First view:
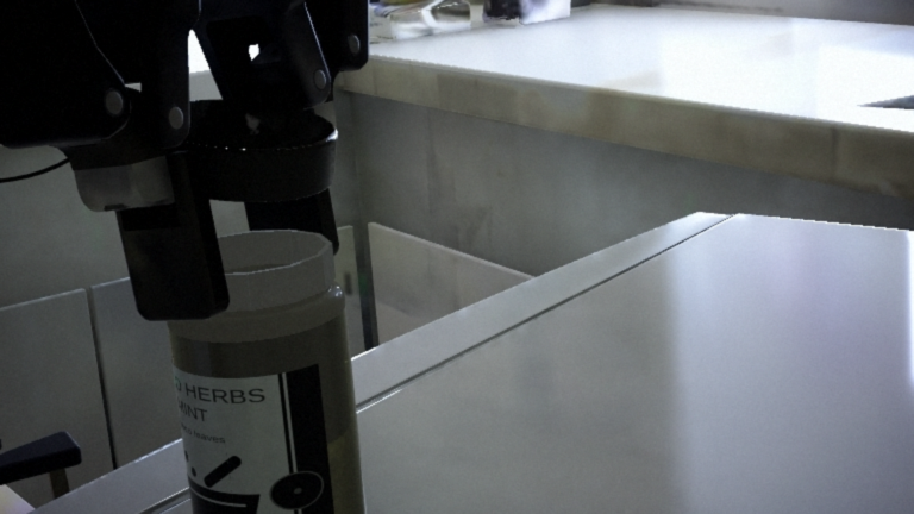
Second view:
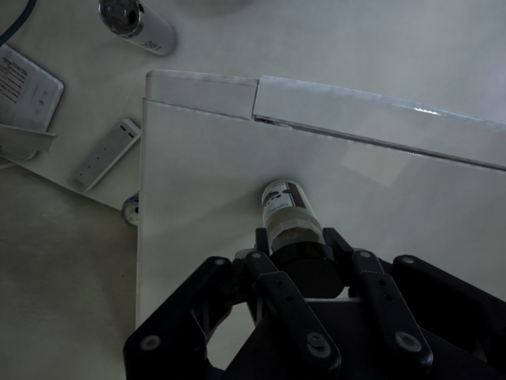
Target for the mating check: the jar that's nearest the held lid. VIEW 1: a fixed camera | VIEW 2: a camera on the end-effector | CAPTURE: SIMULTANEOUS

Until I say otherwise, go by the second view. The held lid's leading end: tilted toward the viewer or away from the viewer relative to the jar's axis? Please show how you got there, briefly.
Leading end at (301, 268)
10 mm back along its center line: (305, 283)
If it were straight, that would be at (305, 280)
The difference has a component of 2.6 px away from the viewer
At about 1.43 px/mm, that's 2.6 / 1.43 = 1.8 mm
Its back end leans asin(1.8 / 10) = 10° that way, so its leading end points toward the viewer
Final answer: toward
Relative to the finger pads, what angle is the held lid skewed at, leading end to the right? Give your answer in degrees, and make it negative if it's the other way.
0
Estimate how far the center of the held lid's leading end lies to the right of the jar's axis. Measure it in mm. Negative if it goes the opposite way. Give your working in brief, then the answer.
Leading end at (301, 268), jar at (297, 250)
Gap along the axis ≈ 19.1 mm
Pushed straight on, it lands at (296, 249)
Its miss has a component of 0.1 px to the left
Scale that way ≈ 1.51 px/mm
Offset = 0.1 / 1.51 = 0.1 mm
Final answer: -0.1
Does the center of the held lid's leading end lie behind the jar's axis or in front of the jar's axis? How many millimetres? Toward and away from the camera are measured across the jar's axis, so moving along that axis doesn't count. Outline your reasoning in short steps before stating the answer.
The second view: leading end at (301, 268), jar at (297, 250)
The first view: leading end at (238, 172), jar at (249, 251)
Let g be the gap along the axis, d the offset away from the second view's camera, and s the offset to the right in the second view
s ≈ -0.1 mm
In the second view it looks 10.9 mm out along the axis: 0.59 g + 0.81 d = 10.9
In the first view it looks 18.5 mm out along the axis: 0.97 g - 0.09 d + 0.24 s = 18.5
Solving: g = 19.1 mm, d = -0.4 mm
Final answer: in front, 0.4 mm
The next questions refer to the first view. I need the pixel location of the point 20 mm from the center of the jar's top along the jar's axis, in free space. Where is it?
(239, 168)
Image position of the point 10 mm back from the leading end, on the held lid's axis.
(240, 130)
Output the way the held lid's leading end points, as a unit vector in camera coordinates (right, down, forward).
[-0.10, 0.94, 0.34]
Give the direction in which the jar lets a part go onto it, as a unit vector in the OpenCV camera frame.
[0.07, 0.96, 0.28]
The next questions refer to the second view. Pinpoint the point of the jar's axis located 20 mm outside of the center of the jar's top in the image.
(302, 270)
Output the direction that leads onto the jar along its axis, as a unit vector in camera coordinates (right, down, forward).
[0.01, -0.36, 0.93]
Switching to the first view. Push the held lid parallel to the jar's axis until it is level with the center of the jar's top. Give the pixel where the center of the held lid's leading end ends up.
(247, 251)
